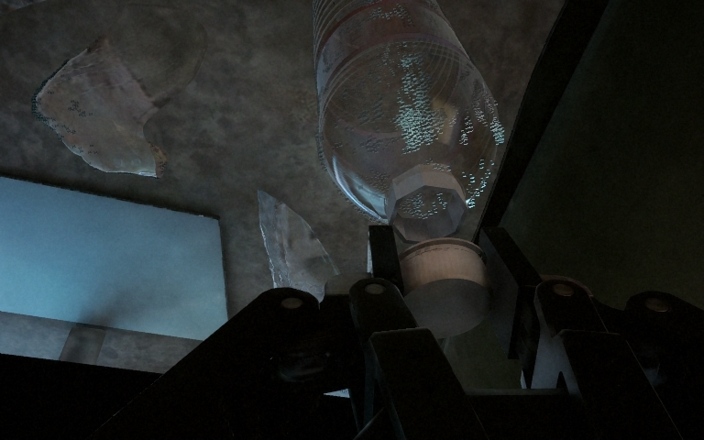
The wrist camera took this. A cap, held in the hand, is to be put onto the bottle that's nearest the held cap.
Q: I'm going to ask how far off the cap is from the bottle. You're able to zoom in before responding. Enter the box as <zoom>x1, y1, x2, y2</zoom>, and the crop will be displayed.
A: <zoom>300, 140, 500, 340</zoom>
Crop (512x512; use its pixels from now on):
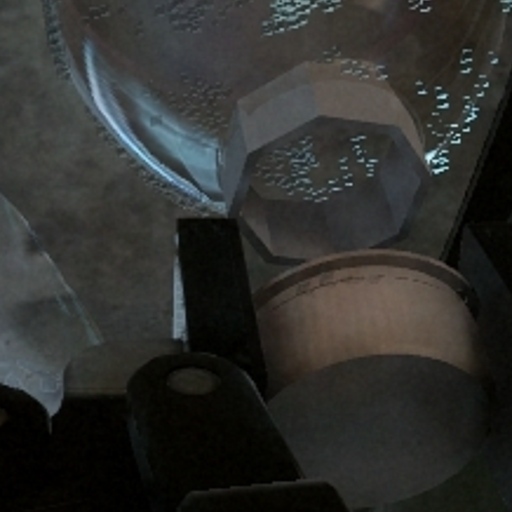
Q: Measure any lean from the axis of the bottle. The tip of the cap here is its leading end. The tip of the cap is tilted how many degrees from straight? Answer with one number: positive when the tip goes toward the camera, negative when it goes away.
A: +3°
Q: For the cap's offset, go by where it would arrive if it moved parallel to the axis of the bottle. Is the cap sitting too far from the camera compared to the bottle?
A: Yes
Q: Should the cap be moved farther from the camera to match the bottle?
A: No
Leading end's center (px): (350, 340)
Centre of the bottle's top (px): (329, 197)
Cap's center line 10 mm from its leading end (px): (368, 408)
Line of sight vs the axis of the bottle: 41°
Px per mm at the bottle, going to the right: 8.4
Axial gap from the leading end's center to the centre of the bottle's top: 16.7 mm
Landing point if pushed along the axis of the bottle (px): (326, 244)
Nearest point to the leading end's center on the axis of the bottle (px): (355, 292)
